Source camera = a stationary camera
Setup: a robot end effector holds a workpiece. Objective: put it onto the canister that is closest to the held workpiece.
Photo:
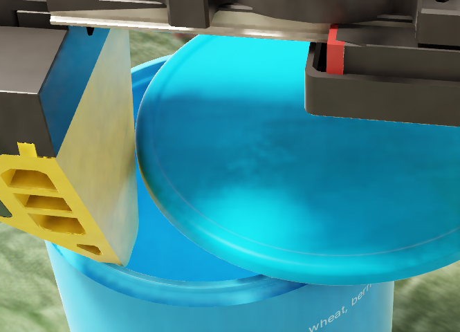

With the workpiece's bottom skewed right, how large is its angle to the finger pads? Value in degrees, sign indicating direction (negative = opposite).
1
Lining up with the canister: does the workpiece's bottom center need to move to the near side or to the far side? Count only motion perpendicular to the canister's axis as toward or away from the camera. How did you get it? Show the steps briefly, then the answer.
Bottom at [336, 129], canister at [213, 153]
Gap along the axis ≈ 9.9 mm
Pushed straight on, it lands at [337, 158]
Its miss has a component of 11.9 px to the near side
Scale that way ≈ 2.68 px/mm
Offset = 11.9 / 2.68 = 4.4 mm
So: Far side
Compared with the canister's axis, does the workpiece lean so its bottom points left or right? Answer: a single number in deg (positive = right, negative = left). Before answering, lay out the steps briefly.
Bottom at [336, 129]
10 mm back along its center line: [337, 99]
If it were straight, that would be at [336, 99]
The difference has a component of 0.4 px right
At about 4.14 px/mm, that's 0.4 / 4.14 = 0.1 mm
Its tail end leans asin(0.1 / 10) = 1° that way, so its bottom points left
So: -1
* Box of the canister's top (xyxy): [42, 46, 387, 287]
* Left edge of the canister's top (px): [42, 164]
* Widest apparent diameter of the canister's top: 345 px
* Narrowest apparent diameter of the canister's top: 239 px
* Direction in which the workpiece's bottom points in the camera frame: [0.09, 0.71, 0.70]
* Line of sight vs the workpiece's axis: 47°
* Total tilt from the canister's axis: 1°
